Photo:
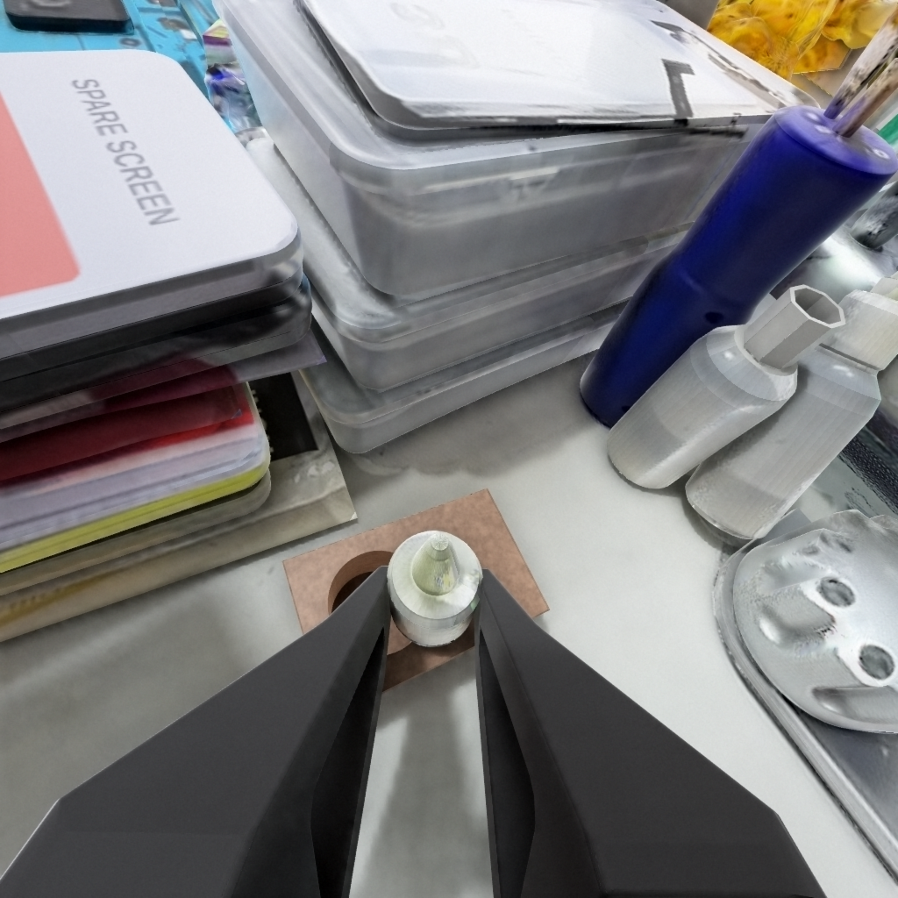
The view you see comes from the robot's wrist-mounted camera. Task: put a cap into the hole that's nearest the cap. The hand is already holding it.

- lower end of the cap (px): (431, 602)
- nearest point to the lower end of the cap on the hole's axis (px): (380, 594)
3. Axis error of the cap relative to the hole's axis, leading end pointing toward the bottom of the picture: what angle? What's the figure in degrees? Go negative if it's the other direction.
6
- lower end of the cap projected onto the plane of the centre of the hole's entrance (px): (427, 607)
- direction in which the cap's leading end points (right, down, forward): [-0.06, 0.59, 0.80]
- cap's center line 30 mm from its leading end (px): (434, 557)
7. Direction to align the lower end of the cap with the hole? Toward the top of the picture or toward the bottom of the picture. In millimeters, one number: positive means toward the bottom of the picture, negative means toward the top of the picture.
-1
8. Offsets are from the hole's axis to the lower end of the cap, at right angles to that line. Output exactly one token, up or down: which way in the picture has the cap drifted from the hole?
down
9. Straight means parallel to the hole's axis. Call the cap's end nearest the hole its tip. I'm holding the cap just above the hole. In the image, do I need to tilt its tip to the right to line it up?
No
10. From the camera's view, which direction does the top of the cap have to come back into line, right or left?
Right
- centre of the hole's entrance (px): (379, 600)
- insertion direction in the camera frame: [-0.19, 0.49, 0.85]
